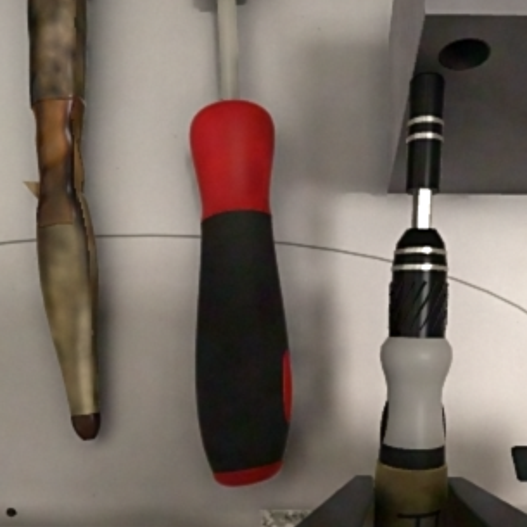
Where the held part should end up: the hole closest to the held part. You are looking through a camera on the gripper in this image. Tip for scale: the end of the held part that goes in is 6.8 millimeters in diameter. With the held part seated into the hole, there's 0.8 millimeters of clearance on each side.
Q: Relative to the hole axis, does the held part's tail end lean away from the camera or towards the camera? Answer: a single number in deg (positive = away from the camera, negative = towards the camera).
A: 4
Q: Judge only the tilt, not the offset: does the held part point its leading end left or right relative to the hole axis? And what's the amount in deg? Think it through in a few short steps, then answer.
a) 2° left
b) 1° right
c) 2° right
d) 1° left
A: Leading end at [427, 79]
50 mm back along its center line: [416, 352]
If it were straight, that would be at [422, 352]
The difference has a component of 7.4 px left
At about 5.09 px/mm, that's 7.4 / 5.09 = 1.5 mm
Its tail end leans asin(1.5 / 50) = 2° that way, so its leading end points right
=> c
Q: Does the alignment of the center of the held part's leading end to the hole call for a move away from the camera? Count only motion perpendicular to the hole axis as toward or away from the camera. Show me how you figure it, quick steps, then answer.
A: Leading end at [427, 79], hole at [464, 55]
Gap along the axis ≈ 1.6 mm
Pushed straight in, it lands at [427, 70]
Its miss has a component of 12.1 px away from the camera
Scale that way ≈ 3.33 px/mm
Offset = 12.1 / 3.33 = 3.6 mm
=> no
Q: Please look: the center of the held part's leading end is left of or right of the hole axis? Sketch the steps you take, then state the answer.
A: Leading end at [427, 79], hole at [464, 55]
Gap along the axis ≈ 1.6 mm
Pushed straight in, it lands at [427, 70]
Its miss has a component of 36.7 px left
Scale that way ≈ 5.69 px/mm
Offset = 36.7 / 5.69 = 6.4 mm
=> left
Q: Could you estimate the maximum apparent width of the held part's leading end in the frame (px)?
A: 36
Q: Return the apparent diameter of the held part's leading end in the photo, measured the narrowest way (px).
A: 17
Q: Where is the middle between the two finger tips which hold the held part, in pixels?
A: [401, 499]
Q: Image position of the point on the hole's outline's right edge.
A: [489, 52]
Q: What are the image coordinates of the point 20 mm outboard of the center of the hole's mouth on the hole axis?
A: [461, 174]
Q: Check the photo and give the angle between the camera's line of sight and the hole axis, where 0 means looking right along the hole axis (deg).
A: 60
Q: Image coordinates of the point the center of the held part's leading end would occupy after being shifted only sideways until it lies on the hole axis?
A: [464, 64]
